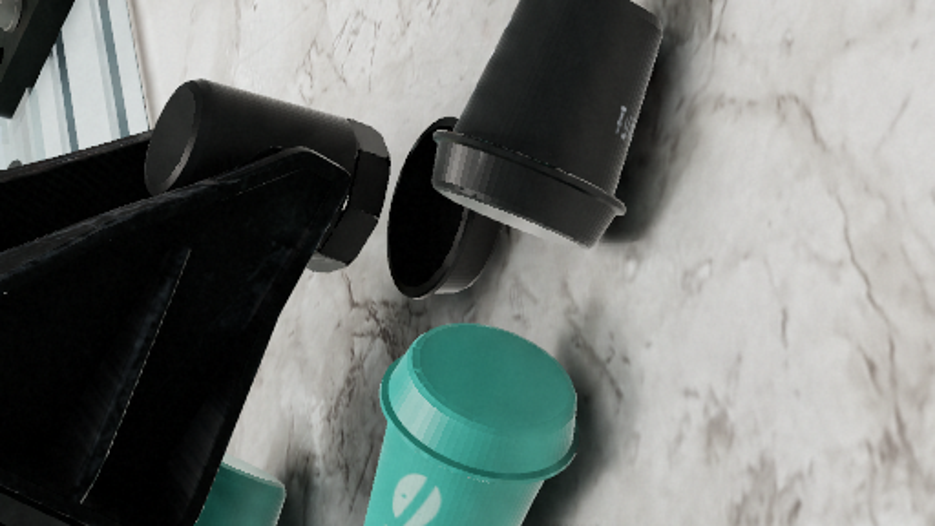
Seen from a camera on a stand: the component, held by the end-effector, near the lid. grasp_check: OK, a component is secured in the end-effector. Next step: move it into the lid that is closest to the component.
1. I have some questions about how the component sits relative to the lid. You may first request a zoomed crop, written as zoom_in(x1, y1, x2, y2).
zoom_in(70, 26, 570, 526)
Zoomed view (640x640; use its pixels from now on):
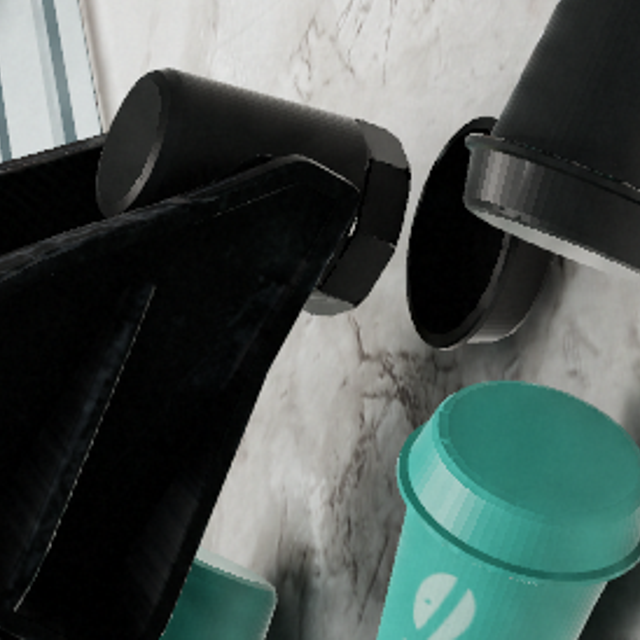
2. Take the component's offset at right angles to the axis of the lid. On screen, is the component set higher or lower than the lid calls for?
lower
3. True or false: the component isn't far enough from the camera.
False
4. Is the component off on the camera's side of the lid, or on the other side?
the other side
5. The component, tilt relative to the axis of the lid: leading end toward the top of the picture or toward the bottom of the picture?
down
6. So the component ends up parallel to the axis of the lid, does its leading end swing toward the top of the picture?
yes
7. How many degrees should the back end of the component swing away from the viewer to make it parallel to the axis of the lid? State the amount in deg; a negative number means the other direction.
1
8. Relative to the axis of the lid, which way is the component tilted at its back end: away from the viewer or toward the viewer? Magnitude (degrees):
toward, 1°
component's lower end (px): (361, 225)
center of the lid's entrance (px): (458, 231)
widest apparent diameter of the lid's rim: 208 px
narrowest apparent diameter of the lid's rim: 88 px
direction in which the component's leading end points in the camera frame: [0.84, 0.30, 0.46]
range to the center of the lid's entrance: 53.5 cm
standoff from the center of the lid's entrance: 8.1 mm
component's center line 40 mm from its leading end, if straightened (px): (126, 168)
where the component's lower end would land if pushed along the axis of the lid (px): (406, 236)
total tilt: 6°
